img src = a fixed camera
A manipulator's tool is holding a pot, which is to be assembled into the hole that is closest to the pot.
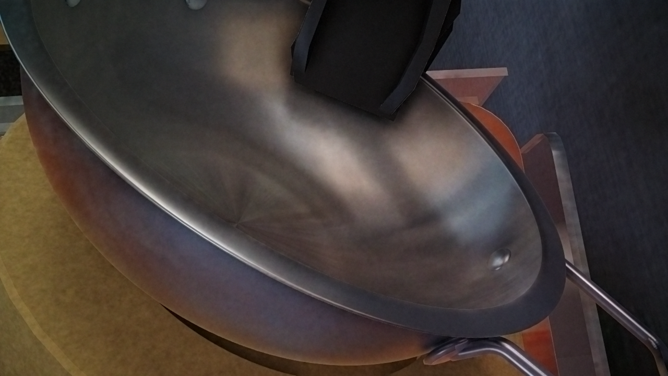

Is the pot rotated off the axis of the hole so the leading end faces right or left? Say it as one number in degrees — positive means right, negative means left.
-4.8

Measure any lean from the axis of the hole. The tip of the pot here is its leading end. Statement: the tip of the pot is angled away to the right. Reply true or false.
false

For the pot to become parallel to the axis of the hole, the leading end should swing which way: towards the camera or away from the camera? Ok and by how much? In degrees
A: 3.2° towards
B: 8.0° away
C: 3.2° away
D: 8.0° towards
C

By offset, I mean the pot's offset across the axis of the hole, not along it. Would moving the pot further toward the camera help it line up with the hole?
No

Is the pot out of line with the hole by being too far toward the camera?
Yes

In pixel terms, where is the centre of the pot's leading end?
(236, 225)

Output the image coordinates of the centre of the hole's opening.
(286, 231)

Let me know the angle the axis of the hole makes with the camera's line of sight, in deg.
54.4°

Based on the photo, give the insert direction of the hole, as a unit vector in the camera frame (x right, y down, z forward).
[-0.42, 0.75, 0.51]

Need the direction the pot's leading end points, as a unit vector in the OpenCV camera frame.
[-0.51, 0.73, 0.46]

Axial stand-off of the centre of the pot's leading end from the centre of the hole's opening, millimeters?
16 mm

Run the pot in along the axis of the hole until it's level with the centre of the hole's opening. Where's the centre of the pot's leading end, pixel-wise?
(205, 286)

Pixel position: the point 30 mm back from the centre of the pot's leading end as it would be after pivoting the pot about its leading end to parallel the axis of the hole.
(302, 90)

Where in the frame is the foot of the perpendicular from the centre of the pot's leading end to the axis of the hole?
(315, 177)
